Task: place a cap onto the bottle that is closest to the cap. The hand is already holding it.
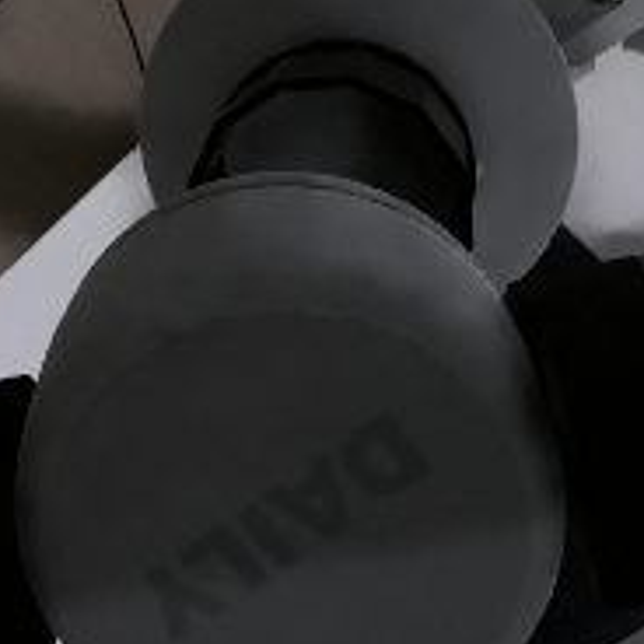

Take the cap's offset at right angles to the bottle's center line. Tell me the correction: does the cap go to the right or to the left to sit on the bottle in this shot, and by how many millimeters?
To the left, 1 millimeter
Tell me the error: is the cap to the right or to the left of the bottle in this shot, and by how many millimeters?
To the right, 1 millimeter
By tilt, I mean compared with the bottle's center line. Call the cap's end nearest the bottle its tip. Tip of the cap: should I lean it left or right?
Right.
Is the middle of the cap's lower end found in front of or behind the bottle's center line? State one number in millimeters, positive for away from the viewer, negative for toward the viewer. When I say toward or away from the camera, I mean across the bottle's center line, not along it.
3
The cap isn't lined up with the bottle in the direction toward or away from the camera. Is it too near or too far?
Too far
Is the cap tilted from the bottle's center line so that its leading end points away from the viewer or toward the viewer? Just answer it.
Away
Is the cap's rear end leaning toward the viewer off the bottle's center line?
Yes
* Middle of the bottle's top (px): (326, 214)
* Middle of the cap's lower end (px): (285, 394)
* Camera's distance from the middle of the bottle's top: 11.7 cm
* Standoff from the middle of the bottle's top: 34 mm
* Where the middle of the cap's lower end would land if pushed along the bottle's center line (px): (327, 240)
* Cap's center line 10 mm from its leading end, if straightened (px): (266, 465)
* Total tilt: 9°
